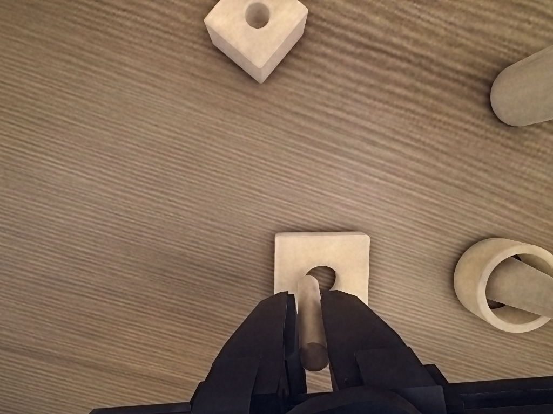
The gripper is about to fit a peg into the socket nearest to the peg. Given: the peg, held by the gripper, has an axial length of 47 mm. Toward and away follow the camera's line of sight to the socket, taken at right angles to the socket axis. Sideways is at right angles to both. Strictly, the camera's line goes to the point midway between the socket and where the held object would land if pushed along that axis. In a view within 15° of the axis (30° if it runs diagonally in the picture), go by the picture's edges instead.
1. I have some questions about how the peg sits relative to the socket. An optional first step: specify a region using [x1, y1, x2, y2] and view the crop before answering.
[240, 220, 370, 350]
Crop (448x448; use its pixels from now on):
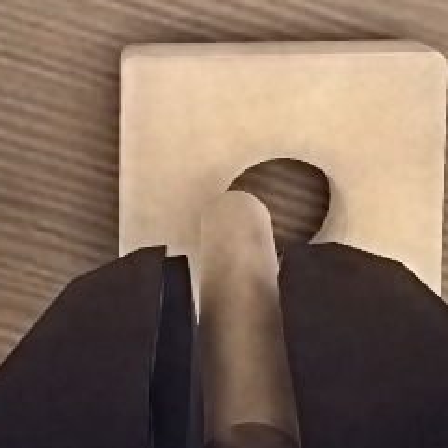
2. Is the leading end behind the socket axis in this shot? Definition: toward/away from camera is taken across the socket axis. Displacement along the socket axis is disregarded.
No
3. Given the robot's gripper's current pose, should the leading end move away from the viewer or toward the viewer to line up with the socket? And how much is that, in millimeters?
Away, 4.7 mm
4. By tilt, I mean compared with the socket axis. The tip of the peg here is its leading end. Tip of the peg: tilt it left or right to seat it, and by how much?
Left by 7.3°
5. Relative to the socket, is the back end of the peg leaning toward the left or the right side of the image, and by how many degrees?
Toward the left side, 7.3 degrees
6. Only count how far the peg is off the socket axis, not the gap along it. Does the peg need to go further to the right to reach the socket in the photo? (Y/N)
Y
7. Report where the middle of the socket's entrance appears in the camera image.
[283, 224]
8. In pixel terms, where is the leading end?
[235, 221]
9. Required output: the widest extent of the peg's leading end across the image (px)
70 px
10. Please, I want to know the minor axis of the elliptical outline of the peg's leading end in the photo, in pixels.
66 px
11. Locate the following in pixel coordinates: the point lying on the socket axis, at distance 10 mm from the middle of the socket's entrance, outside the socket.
[299, 254]
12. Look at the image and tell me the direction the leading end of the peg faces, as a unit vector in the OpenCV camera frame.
[0.09, -0.14, 0.99]
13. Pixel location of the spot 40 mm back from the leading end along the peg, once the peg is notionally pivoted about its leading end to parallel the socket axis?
[304, 397]
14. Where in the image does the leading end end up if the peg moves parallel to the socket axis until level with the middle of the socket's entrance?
[230, 210]
